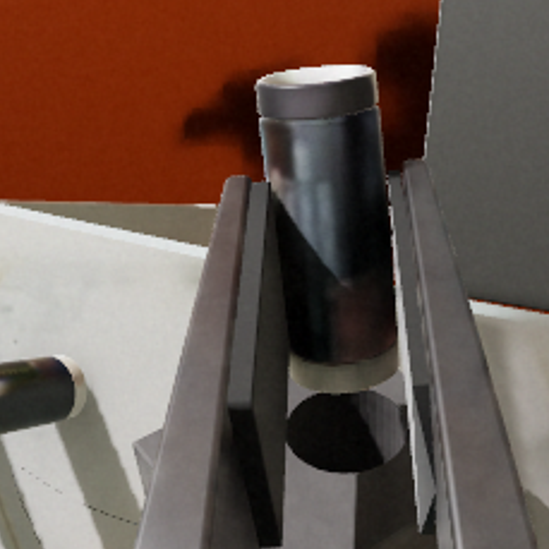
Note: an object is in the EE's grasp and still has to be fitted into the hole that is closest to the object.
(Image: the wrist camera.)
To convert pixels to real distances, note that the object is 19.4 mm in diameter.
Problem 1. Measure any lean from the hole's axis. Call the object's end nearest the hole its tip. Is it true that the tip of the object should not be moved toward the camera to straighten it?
Yes
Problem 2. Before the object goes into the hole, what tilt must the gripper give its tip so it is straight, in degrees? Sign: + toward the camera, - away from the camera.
-16°
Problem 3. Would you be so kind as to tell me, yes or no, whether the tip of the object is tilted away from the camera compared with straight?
No
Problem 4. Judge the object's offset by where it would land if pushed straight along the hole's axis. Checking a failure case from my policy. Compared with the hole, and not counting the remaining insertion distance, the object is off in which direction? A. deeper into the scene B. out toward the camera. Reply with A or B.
B
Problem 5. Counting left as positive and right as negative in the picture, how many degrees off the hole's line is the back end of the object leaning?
3°
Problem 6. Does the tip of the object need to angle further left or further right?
Further left
